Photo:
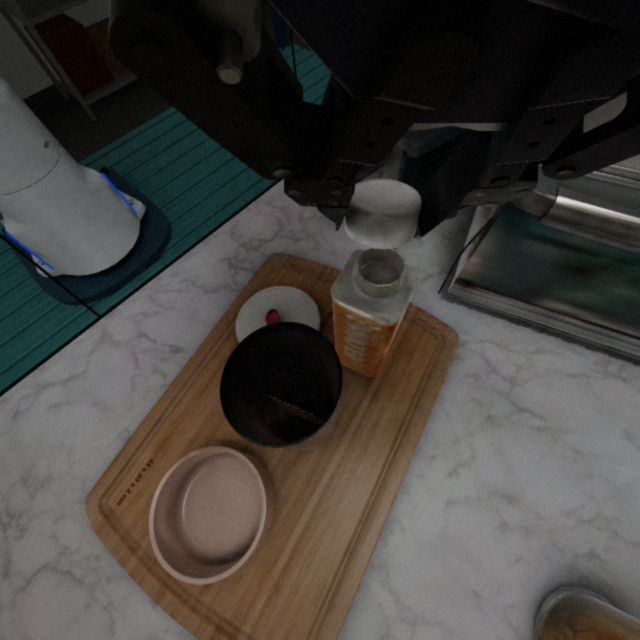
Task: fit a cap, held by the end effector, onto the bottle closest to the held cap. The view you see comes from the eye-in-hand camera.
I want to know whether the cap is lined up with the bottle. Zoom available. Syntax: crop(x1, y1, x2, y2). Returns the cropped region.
crop(310, 170, 460, 320)
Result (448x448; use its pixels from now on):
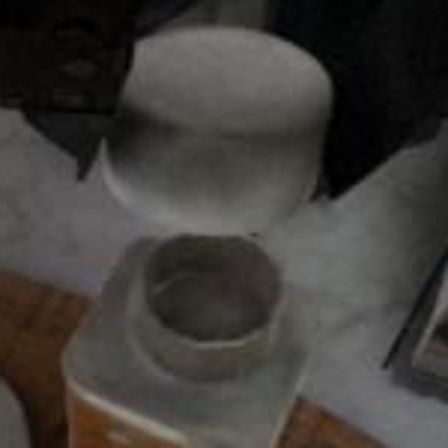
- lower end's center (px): (207, 174)
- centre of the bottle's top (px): (211, 284)
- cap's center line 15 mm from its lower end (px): (218, 105)
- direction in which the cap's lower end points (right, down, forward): [0.00, 0.64, 0.77]
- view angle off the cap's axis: 57°
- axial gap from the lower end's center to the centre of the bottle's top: 4.6 cm
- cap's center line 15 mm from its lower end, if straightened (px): (216, 118)
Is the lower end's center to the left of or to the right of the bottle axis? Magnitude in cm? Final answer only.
0.5 cm left
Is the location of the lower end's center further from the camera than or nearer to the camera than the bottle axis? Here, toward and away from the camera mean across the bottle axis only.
nearer
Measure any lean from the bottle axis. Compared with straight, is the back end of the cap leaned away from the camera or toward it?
Away from the camera
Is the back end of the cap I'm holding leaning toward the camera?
No.
